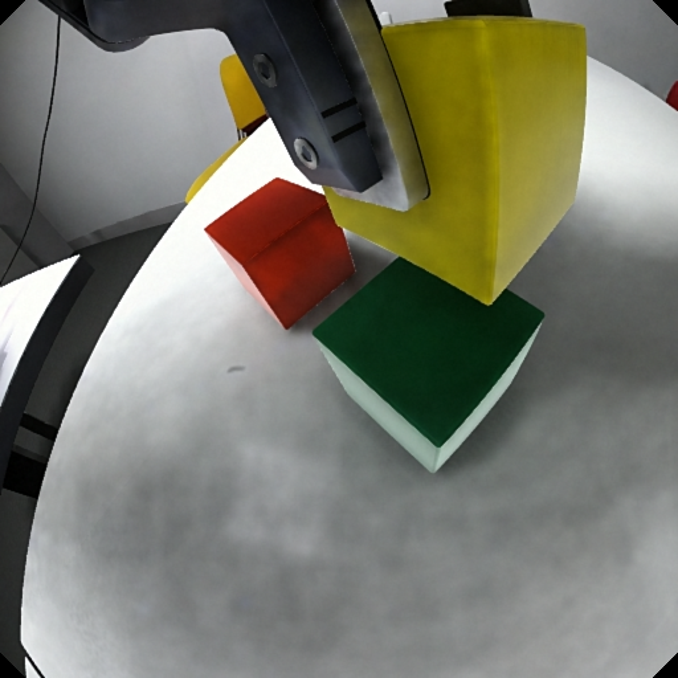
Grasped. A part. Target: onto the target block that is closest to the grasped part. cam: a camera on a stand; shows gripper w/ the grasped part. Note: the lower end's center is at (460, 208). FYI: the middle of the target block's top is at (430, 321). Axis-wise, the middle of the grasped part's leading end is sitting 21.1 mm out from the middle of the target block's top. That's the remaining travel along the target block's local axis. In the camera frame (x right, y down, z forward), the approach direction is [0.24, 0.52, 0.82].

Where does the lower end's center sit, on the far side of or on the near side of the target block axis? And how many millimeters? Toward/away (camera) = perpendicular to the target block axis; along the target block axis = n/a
far side, 22.8 mm
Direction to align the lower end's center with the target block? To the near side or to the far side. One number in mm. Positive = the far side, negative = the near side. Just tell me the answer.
-22.8
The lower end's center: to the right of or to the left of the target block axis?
right
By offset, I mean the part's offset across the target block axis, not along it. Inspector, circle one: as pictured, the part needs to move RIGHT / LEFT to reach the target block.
Left
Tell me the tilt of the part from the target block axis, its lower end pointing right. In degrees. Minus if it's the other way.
3
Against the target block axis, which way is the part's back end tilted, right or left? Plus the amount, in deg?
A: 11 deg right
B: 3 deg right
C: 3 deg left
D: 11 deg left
C
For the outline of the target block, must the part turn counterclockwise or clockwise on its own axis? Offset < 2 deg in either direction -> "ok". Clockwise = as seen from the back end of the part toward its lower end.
ok
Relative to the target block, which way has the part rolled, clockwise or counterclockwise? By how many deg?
clockwise, 1 deg
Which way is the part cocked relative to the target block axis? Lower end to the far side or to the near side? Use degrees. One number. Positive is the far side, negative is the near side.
-2
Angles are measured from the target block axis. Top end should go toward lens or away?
toward
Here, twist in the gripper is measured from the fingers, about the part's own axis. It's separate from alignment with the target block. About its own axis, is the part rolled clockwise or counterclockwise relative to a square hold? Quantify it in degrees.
0 deg
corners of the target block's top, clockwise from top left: (308, 331), (418, 237), (547, 312), (439, 449)
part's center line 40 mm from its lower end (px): (440, 58)
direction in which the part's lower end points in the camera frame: [0.29, 0.55, 0.78]
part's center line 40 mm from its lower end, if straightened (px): (452, 59)
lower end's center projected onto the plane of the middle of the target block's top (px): (458, 262)
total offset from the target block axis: 24.2 mm
